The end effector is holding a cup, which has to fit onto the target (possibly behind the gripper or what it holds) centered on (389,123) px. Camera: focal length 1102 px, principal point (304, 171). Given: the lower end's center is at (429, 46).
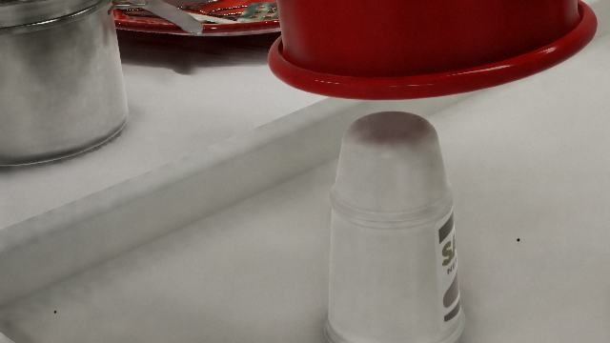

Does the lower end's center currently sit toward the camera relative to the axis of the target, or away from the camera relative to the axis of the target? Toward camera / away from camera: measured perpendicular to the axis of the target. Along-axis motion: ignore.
toward
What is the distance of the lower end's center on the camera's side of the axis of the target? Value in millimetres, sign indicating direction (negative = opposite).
+2.3
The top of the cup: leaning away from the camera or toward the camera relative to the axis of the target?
away
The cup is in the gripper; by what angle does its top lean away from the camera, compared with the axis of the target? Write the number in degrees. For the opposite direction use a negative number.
+2
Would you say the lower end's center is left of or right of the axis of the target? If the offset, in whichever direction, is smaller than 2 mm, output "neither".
right
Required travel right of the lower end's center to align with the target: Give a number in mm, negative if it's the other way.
-12.1
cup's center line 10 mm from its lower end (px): (426, 12)
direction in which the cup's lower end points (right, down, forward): [0.15, 0.91, 0.38]
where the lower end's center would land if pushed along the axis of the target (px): (430, 125)
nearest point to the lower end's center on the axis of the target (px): (387, 45)
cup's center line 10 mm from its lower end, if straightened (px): (429, 12)
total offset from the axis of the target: 12.3 mm
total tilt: 5 deg
